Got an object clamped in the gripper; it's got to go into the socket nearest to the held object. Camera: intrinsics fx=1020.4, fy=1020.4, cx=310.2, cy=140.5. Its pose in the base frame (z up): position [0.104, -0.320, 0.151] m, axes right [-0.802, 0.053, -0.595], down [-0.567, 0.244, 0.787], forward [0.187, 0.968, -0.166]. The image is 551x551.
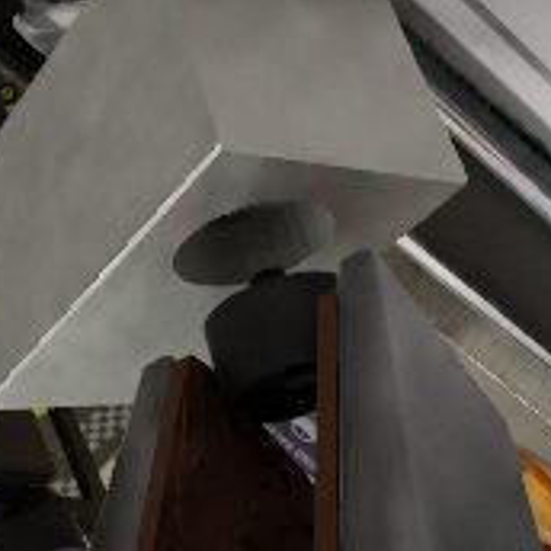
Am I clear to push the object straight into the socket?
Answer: Not yet. Move the object 2.6 mm closer to the camera. Then push it straight in.

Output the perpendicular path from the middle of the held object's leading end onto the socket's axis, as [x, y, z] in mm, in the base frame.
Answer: [0.7, -2.5, -0.3]

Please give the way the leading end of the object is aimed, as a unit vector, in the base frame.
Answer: [0.79, 0.30, -0.54]

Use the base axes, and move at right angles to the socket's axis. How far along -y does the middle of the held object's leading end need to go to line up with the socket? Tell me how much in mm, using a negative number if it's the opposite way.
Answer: 2.5

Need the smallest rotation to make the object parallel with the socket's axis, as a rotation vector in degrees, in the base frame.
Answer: [-1, 0, -1]

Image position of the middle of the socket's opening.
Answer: (254, 245)

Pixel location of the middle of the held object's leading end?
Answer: (267, 277)

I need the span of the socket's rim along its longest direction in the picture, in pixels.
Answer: 167

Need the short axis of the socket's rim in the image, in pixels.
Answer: 73

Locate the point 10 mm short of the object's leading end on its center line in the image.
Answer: (294, 362)

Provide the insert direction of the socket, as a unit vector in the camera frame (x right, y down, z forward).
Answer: [-0.29, -0.81, 0.51]

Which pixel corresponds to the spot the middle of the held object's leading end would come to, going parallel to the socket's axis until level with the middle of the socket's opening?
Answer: (260, 255)
